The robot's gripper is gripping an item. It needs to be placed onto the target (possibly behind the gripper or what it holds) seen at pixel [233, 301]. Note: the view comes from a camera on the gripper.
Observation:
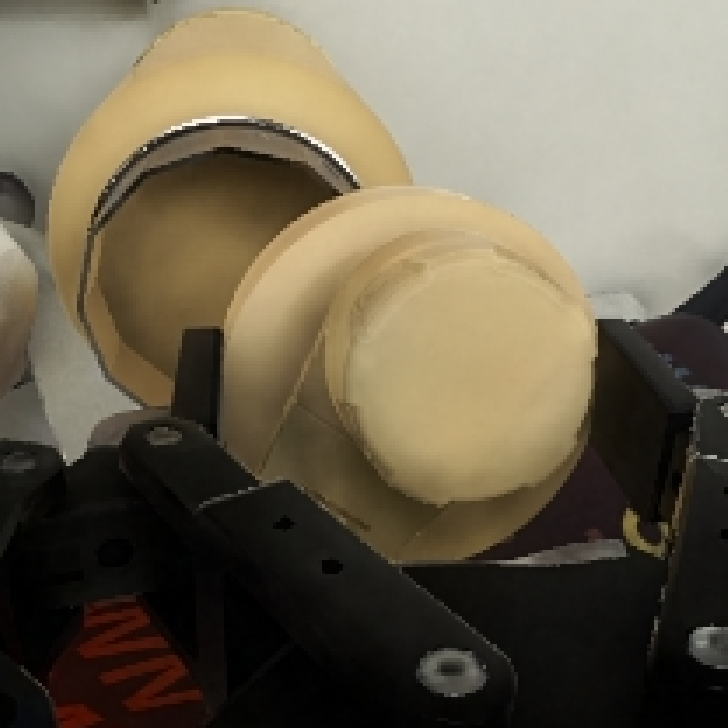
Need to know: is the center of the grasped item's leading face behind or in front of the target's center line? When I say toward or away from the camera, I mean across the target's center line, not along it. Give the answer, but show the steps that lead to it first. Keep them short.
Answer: Leading end at (397,363), target at (233,301)
Gap along the axis ≈ 11.2 mm
Pushed straight on, it lands at (389,341)
Its miss has a component of 69.4 px away from the viewer
Scale that way ≈ 4.58 px/mm
Offset = 69.4 / 4.58 = 15.2 mm
Answer: behind
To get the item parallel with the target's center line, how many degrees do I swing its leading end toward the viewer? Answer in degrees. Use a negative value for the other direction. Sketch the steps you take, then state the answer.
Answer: Leading end at (397,363)
30 mm back along its center line: (431,413)
If it were straight, that would be at (425,439)
The difference has a component of 22.8 px toward the viewer
At about 5.25 px/mm, that's 22.8 / 5.25 = 4.3 mm
Its rear end leans asin(4.3 / 30) = 8° that way, so its leading end points away from the viewer
Answer: 8
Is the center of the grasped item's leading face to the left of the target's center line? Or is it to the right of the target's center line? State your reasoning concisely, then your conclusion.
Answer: Leading end at (397,363), target at (233,301)
Gap along the axis ≈ 11.2 mm
Pushed straight on, it lands at (389,341)
Its miss has a component of 145.0 px to the right
Scale that way ≈ 4.96 px/mm
Offset = 145.0 / 4.96 = 29.2 mm
Answer: right
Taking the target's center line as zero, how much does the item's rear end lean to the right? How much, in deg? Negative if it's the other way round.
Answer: 3
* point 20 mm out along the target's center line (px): (233,340)
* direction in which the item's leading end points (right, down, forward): [-0.02, -0.18, 0.98]
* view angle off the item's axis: 19°
